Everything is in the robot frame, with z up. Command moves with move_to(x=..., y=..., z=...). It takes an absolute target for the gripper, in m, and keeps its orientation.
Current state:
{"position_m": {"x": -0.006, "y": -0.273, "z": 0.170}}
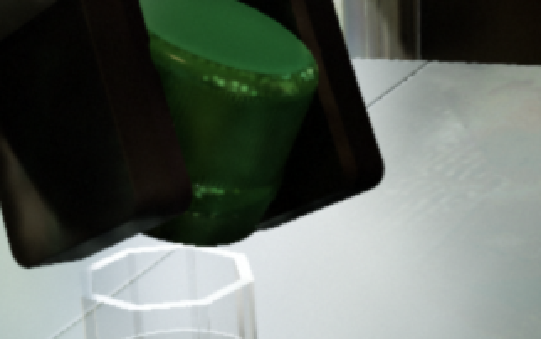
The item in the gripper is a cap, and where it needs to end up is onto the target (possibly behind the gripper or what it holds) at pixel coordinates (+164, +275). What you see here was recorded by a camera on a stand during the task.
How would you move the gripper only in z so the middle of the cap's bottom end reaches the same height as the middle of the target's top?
move_to(x=-0.006, y=-0.273, z=0.159)
